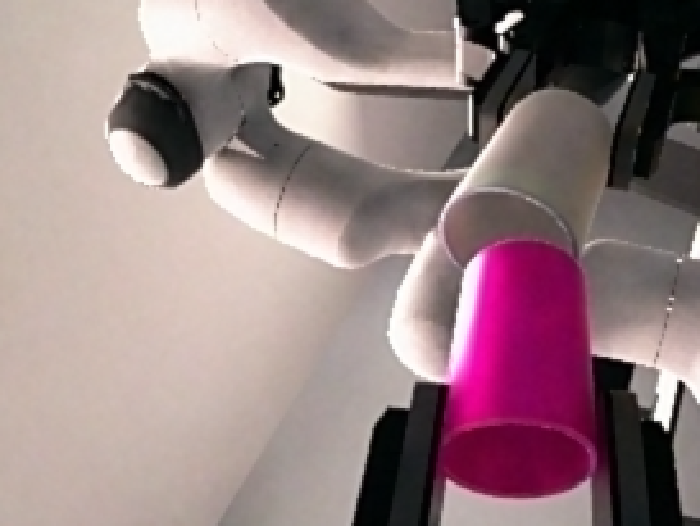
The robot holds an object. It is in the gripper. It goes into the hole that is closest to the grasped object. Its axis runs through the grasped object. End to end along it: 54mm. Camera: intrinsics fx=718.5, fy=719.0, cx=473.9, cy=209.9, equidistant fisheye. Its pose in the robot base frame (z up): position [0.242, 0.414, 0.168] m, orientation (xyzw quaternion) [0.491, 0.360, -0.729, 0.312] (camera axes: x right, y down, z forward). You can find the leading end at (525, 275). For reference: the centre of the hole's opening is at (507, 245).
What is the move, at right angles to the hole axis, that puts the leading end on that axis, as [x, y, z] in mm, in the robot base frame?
[-1.4, 4.5, 5.9]
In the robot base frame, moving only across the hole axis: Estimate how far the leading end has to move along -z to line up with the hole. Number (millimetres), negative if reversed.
-5.9
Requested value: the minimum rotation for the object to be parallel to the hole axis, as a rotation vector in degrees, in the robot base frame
[4, -15, 1]
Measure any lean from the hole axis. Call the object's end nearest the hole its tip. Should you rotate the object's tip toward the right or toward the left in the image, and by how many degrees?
Toward the right, 15°
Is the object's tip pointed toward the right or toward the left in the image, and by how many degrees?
Toward the left, 15°
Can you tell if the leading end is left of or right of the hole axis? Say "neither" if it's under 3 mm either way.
Right
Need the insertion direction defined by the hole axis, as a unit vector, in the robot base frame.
[-0.96, -0.29, 0.01]
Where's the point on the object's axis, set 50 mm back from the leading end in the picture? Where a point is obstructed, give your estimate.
(518, 454)
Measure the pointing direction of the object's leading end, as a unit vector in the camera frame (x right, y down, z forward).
[0.07, -0.65, 0.75]
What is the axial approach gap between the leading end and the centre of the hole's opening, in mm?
3.8 mm
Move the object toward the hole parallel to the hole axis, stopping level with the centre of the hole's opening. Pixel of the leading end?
(529, 264)
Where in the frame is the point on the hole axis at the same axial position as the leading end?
(502, 255)
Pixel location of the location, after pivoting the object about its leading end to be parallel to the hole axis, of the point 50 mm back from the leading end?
(453, 441)
